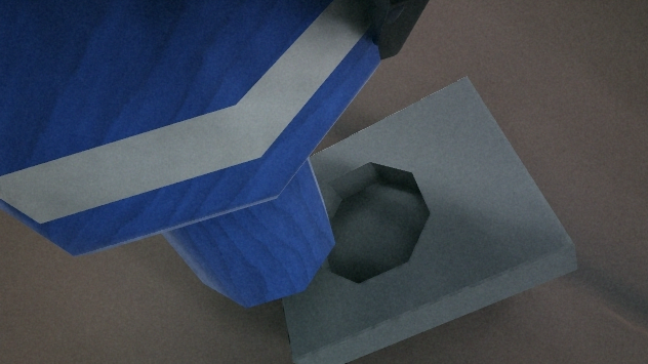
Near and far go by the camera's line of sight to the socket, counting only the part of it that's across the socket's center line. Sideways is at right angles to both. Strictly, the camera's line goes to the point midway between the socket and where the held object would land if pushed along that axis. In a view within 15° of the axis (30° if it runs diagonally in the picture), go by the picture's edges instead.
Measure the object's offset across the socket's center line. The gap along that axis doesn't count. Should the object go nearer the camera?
Yes

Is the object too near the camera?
No

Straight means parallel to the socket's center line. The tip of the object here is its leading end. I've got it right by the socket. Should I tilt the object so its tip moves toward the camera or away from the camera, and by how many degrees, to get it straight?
Tip toward the camera, 4°

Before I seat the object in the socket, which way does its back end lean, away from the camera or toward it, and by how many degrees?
Toward the camera, by 4 degrees.

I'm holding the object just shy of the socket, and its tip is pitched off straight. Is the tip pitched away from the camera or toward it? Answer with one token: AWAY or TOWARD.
AWAY

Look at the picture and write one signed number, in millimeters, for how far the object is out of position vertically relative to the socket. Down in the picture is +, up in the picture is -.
+22.1 mm

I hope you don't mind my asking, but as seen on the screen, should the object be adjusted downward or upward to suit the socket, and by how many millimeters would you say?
Upward, 22.1 mm

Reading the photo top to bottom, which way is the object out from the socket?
Toward the bottom

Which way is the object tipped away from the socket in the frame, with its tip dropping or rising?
dropping
